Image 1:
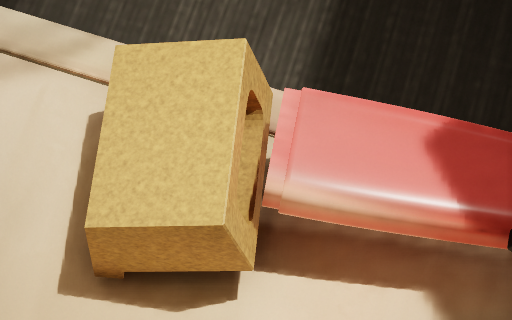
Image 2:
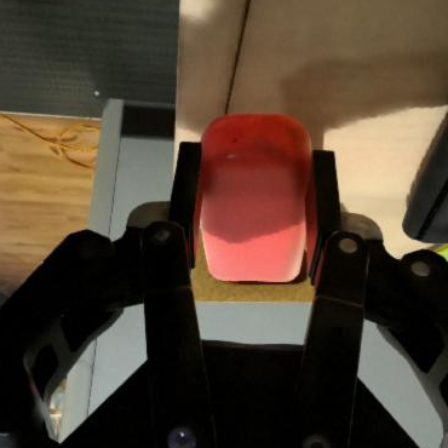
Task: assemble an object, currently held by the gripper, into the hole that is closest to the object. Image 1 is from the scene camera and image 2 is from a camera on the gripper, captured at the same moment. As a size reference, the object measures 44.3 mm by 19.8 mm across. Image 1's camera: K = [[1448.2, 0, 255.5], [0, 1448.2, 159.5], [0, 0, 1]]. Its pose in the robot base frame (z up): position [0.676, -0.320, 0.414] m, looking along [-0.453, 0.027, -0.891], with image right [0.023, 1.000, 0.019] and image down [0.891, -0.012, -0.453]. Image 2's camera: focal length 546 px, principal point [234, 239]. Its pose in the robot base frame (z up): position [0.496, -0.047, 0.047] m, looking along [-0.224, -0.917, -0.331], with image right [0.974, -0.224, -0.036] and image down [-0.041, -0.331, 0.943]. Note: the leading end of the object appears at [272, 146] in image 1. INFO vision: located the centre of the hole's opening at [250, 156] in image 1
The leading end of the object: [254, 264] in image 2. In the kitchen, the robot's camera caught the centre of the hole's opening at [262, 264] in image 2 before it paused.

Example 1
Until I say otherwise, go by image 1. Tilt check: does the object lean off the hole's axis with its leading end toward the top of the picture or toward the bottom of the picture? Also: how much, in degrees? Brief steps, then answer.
Leading end at [272, 146]
50 mm back along its center line: [414, 173]
If it were straight, that would be at [415, 141]
The difference has a component of 31.7 px toward the bottom of the picture
At about 2.92 px/mm, that's 31.7 / 2.92 = 10.9 mm
Its back end leans asin(10.9 / 50) = 13° that way, so its leading end points toward the top of the picture
So: Up, 13 deg

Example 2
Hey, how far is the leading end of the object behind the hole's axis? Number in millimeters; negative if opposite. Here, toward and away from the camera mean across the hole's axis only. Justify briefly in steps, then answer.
Leading end at [272, 146], hole at [250, 156]
Gap along the axis ≈ 7.6 mm
Pushed straight in, it lands at [251, 146]
Its miss has a component of 1.2 px away from the viewer
Scale that way ≈ 0.8 px/mm
Offset = 1.2 / 0.8 = 1.5 mm
So: 1.5

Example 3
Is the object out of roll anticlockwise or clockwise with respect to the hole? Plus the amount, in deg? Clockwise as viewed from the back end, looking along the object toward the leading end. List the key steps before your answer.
Across its leading end, its midline runs from [262, 199] to [282, 94]
Matched to the hole, that would run from [262, 200] to [282, 94]
So it's rolled about 0°
So: 0 deg

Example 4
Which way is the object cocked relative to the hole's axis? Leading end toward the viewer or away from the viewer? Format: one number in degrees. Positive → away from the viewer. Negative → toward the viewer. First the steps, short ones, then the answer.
If it were straight, the object would be seen about 75° from end-on
It's seen about 90° from end-on
Its back end leans 90 - 75 = 15° away from the viewer, so its leading end points toward the viewer
So: -15
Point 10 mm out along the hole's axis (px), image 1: [278, 156]
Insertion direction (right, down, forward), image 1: [-0.96, 0.03, 0.27]
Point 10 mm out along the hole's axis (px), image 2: [261, 263]
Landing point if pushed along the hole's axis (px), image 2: [255, 264]
